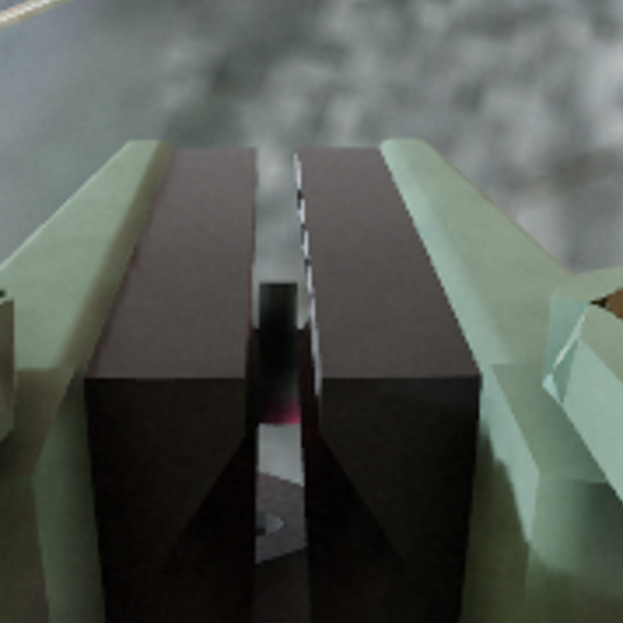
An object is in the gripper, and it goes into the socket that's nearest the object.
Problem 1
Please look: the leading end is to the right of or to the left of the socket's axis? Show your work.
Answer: Leading end at (277, 423), socket at (243, 523)
Gap along the axis ≈ 7.7 mm
Pushed straight in, it lands at (277, 499)
Its miss has a component of 34.8 px to the right
Scale that way ≈ 10.68 px/mm
Offset = 34.8 / 10.68 = 3.3 mm
=> right

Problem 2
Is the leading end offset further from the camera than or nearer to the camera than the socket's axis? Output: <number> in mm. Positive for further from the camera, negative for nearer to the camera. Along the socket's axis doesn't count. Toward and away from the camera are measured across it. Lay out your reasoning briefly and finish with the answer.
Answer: Leading end at (277, 423), socket at (243, 523)
Gap along the axis ≈ 7.7 mm
Pushed straight in, it lands at (277, 499)
Its miss has a component of 23.4 px further from the camera
Scale that way ≈ 3.49 px/mm
Offset = 23.4 / 3.49 = 6.7 mm
=> 6.7
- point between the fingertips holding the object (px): (277, 267)
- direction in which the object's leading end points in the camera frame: [0.00, 1.00, -0.02]
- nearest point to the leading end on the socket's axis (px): (242, 443)
